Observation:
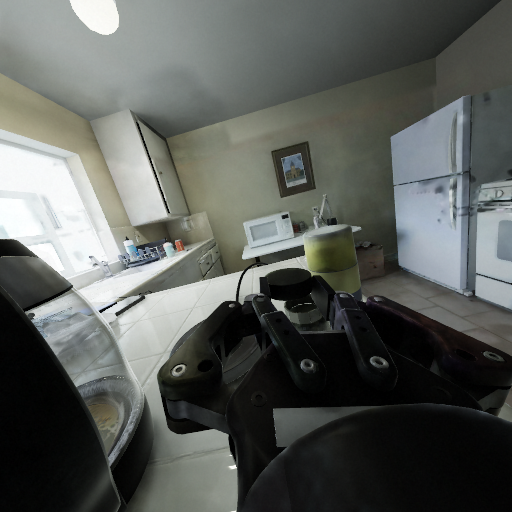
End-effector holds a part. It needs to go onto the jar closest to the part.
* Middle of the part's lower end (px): [288, 289]
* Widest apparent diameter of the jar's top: 39 px
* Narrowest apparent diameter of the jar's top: 20 px
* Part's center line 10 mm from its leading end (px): [287, 279]
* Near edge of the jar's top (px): [305, 313]
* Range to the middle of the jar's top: 19.6 cm
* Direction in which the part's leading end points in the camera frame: [0.17, 0.96, 0.24]
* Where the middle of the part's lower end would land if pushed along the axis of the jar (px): [292, 308]
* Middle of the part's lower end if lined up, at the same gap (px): [298, 284]
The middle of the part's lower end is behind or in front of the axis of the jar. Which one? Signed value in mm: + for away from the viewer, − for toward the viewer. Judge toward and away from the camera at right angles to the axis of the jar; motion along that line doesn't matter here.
-7.9
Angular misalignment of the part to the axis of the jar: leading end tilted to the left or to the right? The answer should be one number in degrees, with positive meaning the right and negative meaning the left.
-5
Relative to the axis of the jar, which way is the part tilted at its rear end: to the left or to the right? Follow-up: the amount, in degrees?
5° right
